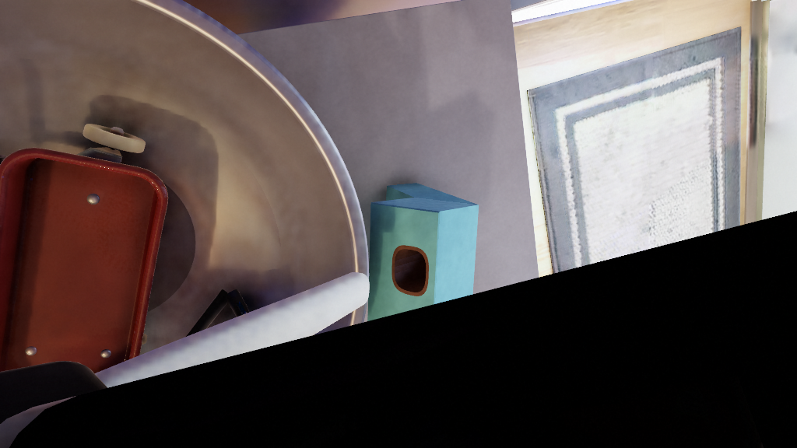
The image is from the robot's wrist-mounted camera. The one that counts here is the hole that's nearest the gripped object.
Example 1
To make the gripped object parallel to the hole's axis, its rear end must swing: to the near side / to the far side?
Far side

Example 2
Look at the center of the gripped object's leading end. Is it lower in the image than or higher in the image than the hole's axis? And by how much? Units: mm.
0.1 mm lower

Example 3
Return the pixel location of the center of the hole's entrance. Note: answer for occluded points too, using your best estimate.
(409, 270)

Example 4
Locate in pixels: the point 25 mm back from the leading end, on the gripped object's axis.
(323, 304)

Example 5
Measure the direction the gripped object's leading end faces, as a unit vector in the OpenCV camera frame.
[0.33, -0.06, 0.94]

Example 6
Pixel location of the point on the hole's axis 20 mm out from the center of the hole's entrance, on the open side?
(377, 281)

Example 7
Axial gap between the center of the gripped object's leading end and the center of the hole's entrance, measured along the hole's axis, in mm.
30.5 mm

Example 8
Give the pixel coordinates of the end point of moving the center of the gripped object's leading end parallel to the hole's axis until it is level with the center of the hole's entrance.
(409, 270)

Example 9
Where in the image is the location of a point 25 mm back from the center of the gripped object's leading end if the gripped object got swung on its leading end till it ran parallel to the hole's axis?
(302, 306)
